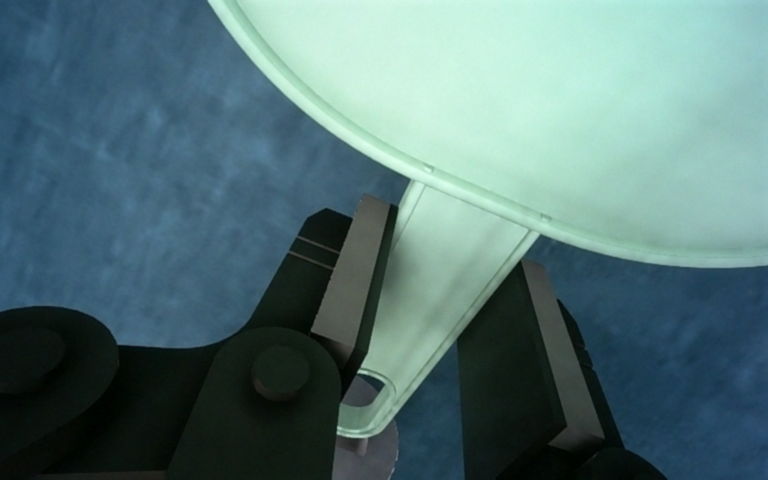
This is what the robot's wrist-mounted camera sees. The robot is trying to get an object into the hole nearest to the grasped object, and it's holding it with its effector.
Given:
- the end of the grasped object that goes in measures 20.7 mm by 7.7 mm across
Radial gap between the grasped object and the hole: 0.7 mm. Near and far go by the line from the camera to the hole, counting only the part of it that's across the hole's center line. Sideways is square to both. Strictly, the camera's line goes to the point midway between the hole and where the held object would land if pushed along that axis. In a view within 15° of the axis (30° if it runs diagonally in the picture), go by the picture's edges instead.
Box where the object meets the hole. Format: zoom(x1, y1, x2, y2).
zoom(240, 150, 570, 480)
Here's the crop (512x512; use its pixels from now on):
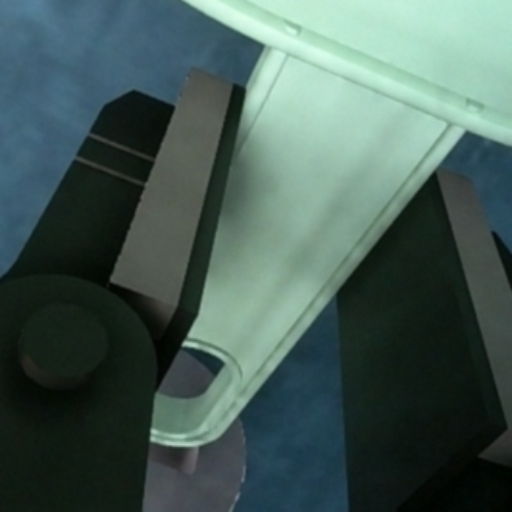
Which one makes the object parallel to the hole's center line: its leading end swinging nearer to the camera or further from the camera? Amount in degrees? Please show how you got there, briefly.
If it were straight, the object would be seen about 32° from end-on
It's seen about 32° from end-on
Its tail end leans 32 - 32 = 0°
Answer: 0 degrees
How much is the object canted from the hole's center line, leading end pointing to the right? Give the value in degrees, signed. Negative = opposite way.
-1
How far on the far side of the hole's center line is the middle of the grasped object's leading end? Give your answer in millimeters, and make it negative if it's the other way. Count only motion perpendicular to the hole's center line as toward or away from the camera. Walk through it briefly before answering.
Leading end at [152, 422], hole at [142, 432]
Gap along the axis ≈ 8.3 mm
Pushed straight in, it lands at [138, 445]
Its miss has a component of 13.5 px nearer to the camera
Scale that way ≈ 5.17 px/mm
Offset = 13.5 / 5.17 = 2.6 mm
Answer: -2.6
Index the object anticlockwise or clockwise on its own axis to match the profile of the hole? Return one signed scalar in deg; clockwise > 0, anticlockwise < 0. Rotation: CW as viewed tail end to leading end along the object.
1
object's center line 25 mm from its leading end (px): [202, 342]
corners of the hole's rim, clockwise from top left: [93, 390], [202, 430], [193, 475], [77, 434]
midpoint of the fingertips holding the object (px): [294, 212]
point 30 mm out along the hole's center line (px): [197, 338]
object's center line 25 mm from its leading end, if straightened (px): [200, 340]
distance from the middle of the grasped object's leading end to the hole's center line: 2.7 mm
